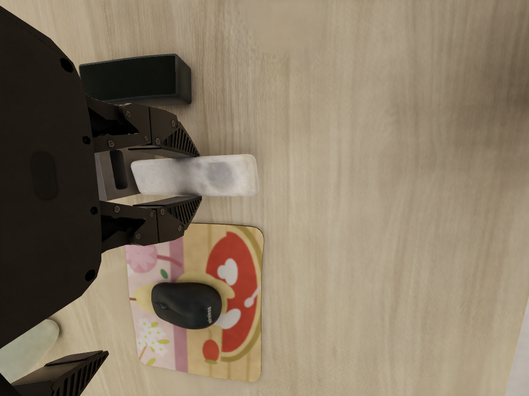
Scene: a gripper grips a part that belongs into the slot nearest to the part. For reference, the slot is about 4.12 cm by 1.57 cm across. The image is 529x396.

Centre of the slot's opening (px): [119, 169]
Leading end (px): [138, 177]
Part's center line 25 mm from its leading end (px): [154, 177]
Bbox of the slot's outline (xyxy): [108, 149, 128, 190]
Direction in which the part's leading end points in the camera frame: [-0.95, -0.02, 0.32]
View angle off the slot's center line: 46 degrees
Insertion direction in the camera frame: [-0.99, 0.01, 0.13]
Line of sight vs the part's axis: 38 degrees
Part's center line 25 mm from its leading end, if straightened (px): [158, 177]
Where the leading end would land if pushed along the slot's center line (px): [135, 177]

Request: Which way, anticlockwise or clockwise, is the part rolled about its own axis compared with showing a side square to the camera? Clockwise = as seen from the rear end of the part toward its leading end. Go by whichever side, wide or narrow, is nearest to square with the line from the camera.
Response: Anticlockwise

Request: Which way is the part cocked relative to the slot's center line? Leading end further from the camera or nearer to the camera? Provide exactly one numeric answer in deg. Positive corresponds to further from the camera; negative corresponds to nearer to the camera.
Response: 12

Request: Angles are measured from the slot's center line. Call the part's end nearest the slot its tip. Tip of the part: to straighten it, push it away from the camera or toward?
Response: Toward

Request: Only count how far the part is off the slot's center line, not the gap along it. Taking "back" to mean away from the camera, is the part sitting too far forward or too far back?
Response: too far back

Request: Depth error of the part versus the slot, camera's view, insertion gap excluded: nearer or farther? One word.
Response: farther

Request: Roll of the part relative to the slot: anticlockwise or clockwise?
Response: Anticlockwise

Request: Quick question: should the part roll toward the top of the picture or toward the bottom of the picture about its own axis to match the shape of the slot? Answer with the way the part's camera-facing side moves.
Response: Up

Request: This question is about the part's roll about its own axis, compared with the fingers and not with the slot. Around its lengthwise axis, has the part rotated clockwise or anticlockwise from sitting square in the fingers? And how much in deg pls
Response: 15 degrees anticlockwise
